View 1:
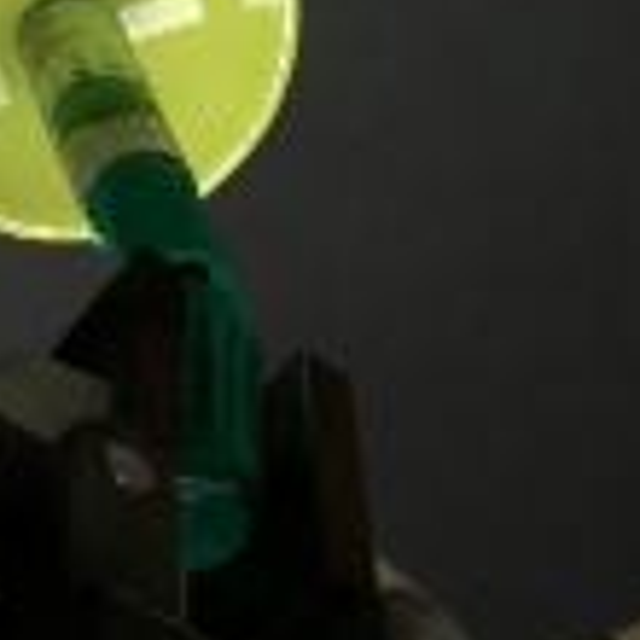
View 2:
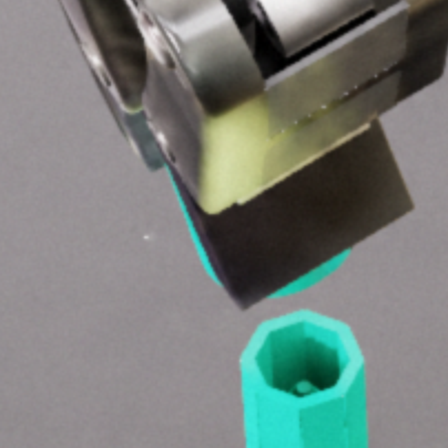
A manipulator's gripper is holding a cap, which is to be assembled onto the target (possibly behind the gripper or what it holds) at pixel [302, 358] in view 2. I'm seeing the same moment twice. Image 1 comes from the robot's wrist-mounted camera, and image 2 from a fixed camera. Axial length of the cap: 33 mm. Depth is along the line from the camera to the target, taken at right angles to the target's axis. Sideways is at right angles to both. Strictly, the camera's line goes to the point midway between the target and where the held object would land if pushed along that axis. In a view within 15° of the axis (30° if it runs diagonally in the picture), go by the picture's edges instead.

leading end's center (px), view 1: (184, 342)
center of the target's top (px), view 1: (183, 295)
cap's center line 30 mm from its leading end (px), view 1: (185, 504)
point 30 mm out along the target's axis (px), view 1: (235, 409)
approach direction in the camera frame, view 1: [-0.10, -0.36, 0.93]
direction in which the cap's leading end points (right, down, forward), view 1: [0.08, -0.46, 0.89]
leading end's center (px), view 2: (279, 233)
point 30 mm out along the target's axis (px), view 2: (292, 187)
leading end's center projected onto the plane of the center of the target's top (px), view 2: (285, 332)
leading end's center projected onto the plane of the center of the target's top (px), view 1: (157, 280)

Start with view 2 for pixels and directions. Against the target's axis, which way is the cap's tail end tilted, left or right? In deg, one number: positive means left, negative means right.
12

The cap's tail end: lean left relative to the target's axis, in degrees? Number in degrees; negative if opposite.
12

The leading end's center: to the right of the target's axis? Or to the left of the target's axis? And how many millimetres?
left, 1.6 mm

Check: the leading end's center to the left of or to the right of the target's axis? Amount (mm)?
left, 1.6 mm

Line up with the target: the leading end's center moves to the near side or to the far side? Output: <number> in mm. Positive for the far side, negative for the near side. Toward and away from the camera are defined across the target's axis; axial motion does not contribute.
-3.6

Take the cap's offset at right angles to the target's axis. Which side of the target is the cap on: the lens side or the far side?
the far side

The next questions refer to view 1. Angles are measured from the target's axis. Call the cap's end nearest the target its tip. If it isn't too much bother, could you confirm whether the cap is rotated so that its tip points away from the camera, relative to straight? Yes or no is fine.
No

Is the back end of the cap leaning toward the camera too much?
No
